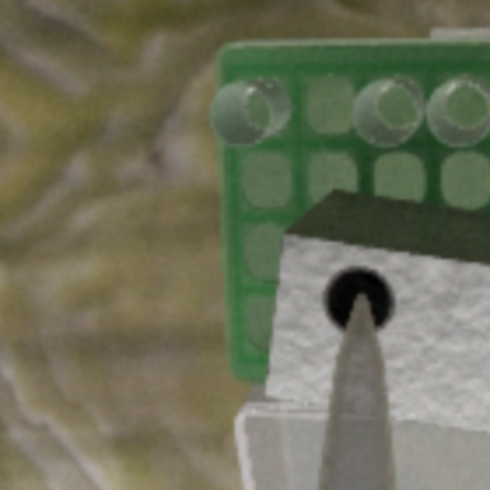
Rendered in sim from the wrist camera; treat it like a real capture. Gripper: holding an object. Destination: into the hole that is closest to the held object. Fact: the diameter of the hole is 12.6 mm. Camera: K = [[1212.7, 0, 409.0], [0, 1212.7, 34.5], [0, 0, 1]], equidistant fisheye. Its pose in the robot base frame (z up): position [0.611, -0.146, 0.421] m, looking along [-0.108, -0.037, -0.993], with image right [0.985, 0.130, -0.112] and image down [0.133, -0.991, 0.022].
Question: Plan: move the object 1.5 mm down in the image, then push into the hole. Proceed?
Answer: No. Swing the object's back end 8° left and 5° up in the image, pivoting on its leading end. Then make that move, and slide it straight in.
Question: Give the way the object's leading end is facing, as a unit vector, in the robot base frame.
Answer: [-0.15, 0.07, -0.99]
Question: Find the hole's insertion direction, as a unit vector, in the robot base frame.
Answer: [0.00, 0.00, -1.00]
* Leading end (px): (361, 297)
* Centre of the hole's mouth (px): (358, 301)
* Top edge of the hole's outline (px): (358, 270)
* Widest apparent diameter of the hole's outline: 64 px
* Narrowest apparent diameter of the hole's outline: 61 px
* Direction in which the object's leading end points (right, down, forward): [-0.03, -0.11, 0.99]
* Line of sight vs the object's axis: 19°
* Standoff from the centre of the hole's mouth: 2.3 mm
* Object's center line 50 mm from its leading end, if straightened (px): (313, 371)
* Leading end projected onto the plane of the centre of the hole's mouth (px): (363, 294)
